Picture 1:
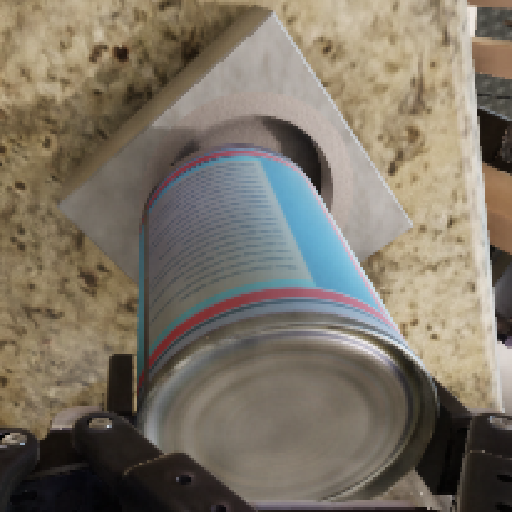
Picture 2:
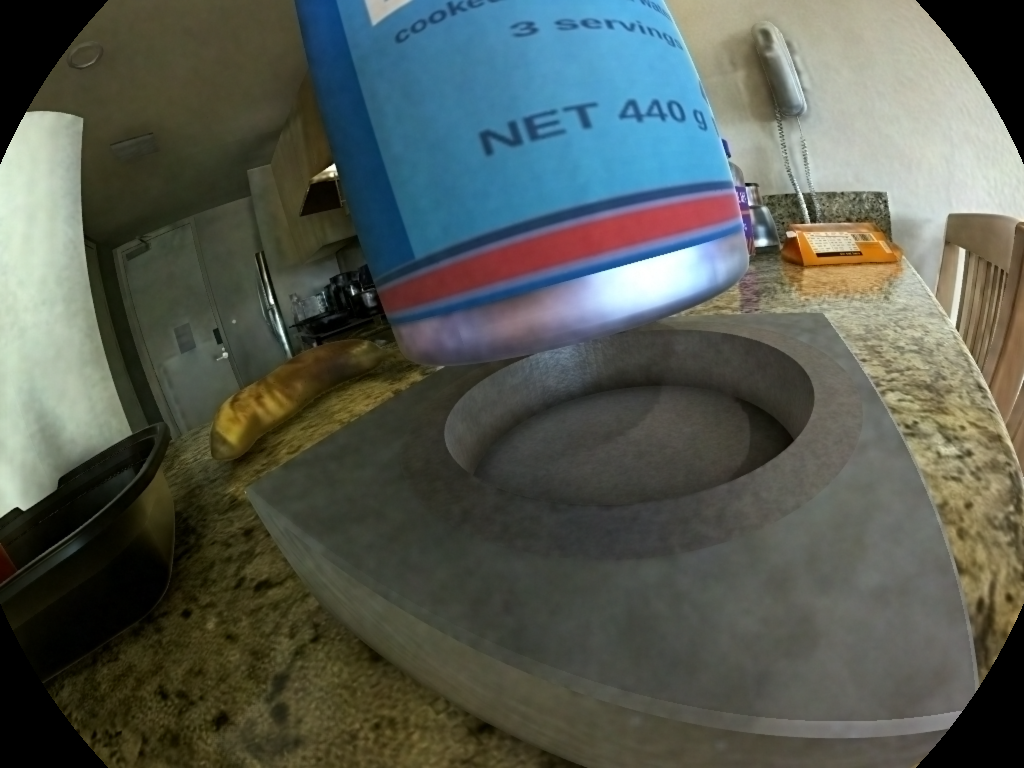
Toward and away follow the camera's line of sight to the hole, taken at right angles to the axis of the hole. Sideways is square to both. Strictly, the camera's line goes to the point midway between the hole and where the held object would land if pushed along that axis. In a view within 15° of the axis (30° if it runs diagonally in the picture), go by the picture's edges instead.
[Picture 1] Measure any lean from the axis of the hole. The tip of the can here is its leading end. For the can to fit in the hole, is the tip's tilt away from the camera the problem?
No
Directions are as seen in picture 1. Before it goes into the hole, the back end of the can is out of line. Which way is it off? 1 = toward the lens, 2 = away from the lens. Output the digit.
2
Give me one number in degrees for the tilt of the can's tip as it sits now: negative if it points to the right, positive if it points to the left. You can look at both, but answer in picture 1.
-3°
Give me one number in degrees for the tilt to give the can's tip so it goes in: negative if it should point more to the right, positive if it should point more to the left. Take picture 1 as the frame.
+3°
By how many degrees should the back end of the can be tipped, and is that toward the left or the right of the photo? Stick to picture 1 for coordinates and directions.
3°, toward the right.
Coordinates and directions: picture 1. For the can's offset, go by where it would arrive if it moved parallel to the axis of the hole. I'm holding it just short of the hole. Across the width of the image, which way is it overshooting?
To the left.
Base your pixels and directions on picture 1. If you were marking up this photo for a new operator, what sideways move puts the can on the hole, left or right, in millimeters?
Right, 10.6 mm
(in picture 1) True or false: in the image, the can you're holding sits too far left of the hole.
True
